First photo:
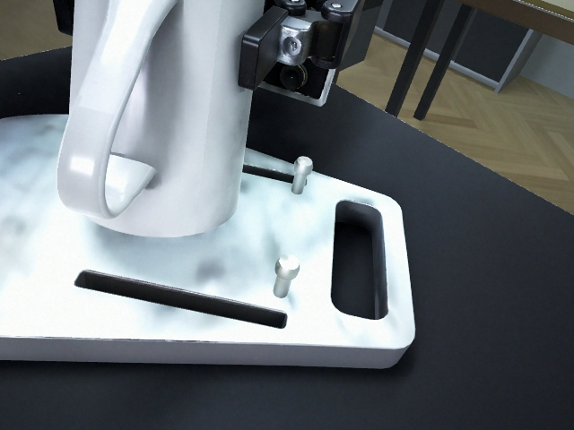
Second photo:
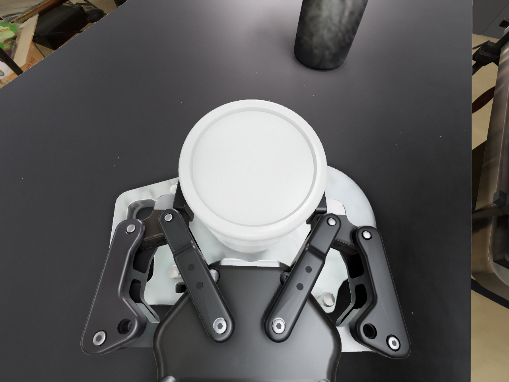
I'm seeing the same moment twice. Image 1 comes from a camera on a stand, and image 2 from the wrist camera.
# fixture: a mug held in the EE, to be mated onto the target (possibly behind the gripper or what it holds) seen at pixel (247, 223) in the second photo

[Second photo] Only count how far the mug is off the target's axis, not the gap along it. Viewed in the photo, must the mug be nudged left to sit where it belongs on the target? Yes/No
Yes
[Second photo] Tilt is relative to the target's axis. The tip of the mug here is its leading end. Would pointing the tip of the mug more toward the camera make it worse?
No
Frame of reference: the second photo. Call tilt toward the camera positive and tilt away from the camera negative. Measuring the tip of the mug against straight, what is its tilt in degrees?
-13°
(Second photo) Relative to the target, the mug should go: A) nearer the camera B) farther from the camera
A
